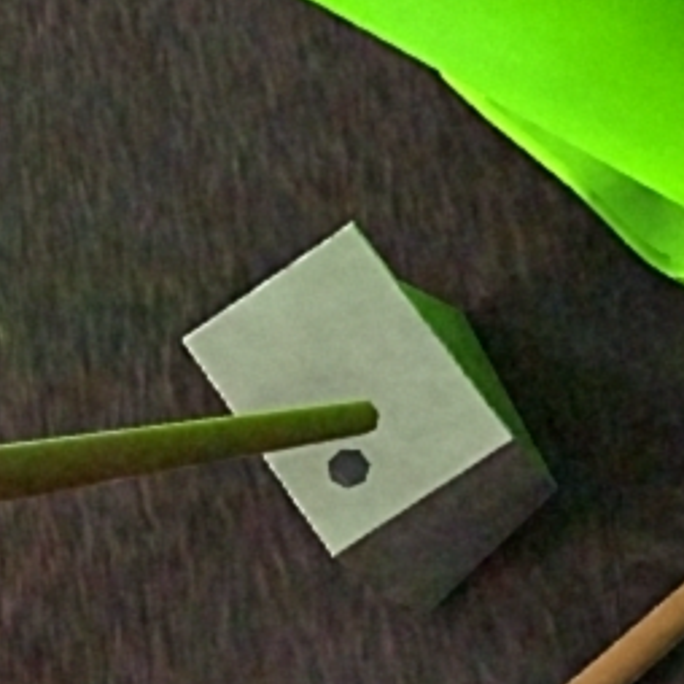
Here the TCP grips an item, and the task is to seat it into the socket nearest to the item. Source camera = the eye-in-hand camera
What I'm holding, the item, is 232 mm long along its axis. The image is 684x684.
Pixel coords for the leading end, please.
(362, 417)
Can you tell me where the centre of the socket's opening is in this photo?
(348, 468)
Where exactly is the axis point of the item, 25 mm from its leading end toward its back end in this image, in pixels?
(262, 432)
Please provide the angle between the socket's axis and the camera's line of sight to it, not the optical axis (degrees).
16.4
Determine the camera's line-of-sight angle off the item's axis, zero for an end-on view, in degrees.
27.7
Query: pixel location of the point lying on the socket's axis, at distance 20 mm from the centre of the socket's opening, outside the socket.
(315, 436)
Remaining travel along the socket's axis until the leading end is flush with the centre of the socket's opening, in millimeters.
24.3 mm
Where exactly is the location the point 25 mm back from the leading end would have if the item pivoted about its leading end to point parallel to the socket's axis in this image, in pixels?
(319, 370)
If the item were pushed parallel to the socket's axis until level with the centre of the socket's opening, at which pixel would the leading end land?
(400, 456)
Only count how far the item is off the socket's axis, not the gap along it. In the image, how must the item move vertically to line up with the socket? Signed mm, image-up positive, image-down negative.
-0.8 mm
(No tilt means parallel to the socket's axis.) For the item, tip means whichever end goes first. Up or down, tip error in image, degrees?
Up 14.3°
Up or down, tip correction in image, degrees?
Down 14.3°
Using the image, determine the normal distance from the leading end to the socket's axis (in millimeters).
6.8
